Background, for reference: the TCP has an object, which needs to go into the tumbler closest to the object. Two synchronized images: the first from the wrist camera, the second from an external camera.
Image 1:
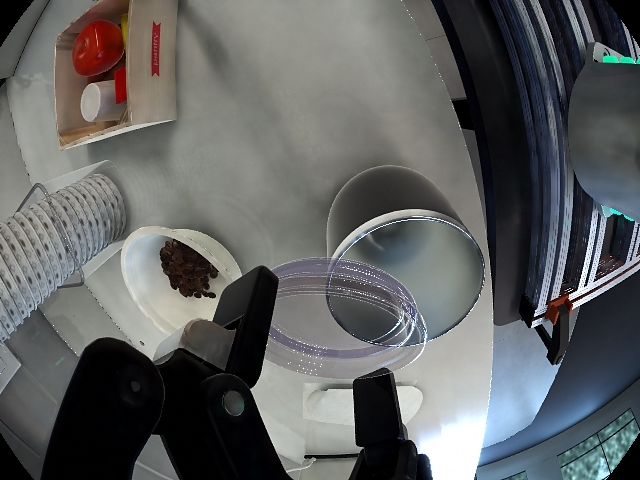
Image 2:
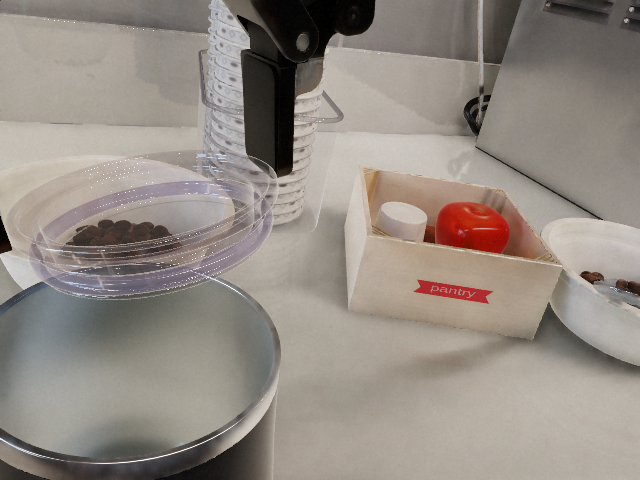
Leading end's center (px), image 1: (332, 312)
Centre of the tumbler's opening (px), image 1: (408, 294)
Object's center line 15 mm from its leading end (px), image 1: (328, 343)
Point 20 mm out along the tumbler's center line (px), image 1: (416, 324)
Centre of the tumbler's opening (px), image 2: (135, 339)
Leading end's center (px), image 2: (159, 240)
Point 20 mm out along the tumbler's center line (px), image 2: (135, 276)
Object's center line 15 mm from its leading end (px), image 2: (149, 196)
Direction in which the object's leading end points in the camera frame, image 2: [0.06, 0.89, 0.45]
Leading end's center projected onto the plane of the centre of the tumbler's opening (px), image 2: (158, 268)
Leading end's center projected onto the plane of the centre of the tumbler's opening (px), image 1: (334, 297)
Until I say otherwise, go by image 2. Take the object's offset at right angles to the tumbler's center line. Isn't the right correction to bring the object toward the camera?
Yes
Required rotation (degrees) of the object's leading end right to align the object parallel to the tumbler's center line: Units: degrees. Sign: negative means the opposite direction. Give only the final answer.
-12
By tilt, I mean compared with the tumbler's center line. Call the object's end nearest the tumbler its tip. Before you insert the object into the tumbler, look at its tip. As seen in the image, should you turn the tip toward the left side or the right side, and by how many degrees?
The left side, 12 degrees
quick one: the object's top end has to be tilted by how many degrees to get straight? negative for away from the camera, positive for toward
+5°
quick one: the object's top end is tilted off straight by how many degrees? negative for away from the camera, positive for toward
-5°
